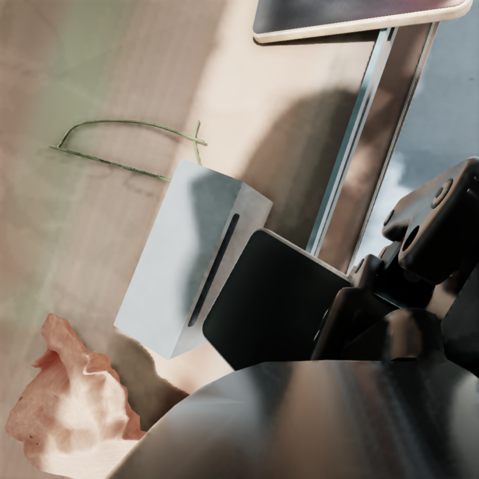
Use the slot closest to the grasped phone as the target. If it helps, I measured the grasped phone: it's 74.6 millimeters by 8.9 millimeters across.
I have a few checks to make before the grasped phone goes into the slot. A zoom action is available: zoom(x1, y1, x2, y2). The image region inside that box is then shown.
zoom(120, 180, 340, 400)
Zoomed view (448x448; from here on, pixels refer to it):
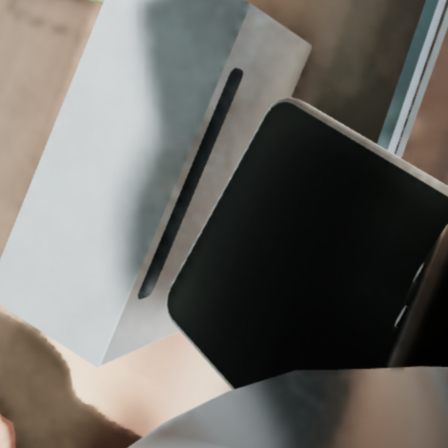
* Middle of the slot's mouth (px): [190, 184]
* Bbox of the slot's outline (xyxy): [137, 67, 242, 297]
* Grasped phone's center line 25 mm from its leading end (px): [277, 246]
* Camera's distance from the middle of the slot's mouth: 21.7 cm
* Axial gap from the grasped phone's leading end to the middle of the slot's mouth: 0.0120 m
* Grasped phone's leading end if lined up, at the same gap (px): [224, 201]
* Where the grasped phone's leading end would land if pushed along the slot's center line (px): [190, 184]
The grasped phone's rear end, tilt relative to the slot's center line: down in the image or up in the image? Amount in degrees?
Down, 10°
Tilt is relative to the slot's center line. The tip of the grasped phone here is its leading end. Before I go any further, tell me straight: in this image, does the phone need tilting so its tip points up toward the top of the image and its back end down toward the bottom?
No
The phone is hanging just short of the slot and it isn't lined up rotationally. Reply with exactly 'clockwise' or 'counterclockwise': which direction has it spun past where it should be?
clockwise
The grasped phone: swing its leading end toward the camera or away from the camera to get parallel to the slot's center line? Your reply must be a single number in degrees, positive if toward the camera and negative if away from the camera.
22
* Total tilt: 24°
